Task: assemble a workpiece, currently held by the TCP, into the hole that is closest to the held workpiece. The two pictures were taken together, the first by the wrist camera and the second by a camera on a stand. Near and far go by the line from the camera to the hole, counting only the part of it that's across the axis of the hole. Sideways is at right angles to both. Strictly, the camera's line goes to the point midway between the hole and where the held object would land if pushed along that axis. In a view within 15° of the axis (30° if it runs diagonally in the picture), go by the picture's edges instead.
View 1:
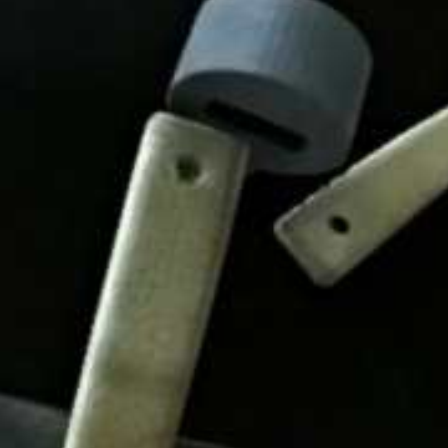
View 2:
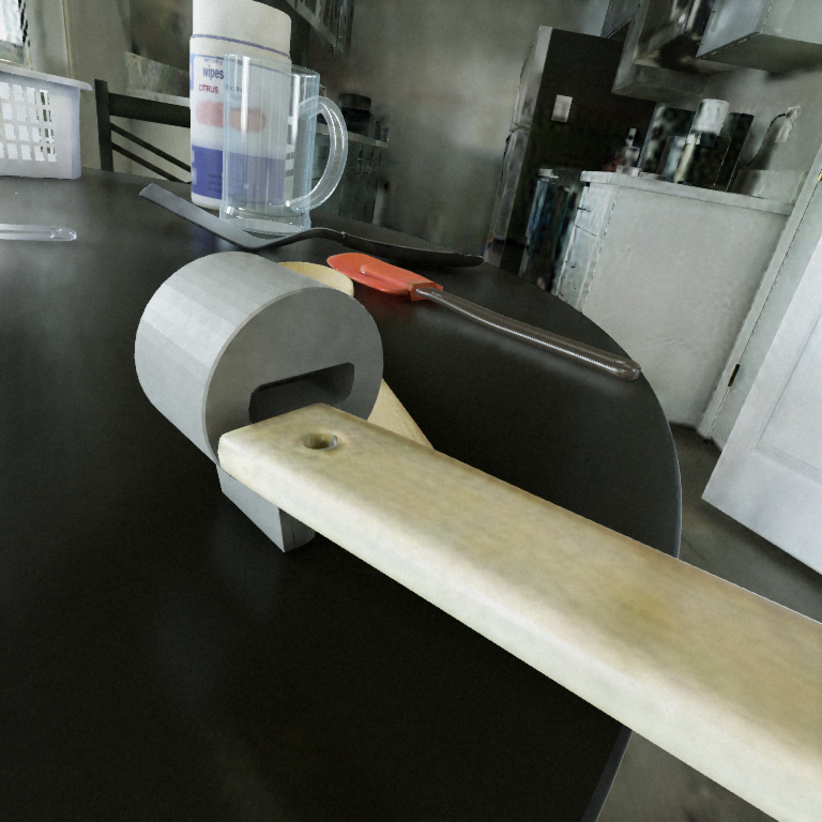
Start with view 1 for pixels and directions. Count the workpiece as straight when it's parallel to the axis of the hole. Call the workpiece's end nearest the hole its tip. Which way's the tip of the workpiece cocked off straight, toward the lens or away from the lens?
Away

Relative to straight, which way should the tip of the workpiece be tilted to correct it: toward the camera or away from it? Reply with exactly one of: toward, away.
toward

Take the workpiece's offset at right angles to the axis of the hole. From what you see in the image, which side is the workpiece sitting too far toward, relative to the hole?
The left

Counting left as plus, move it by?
-13.2 mm

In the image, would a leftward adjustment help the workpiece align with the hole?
No

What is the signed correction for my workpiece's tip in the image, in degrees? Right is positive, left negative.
4°

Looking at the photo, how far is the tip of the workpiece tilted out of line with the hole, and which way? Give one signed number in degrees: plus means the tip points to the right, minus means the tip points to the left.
-4°

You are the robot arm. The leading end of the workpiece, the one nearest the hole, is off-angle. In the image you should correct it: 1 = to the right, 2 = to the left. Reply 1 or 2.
1
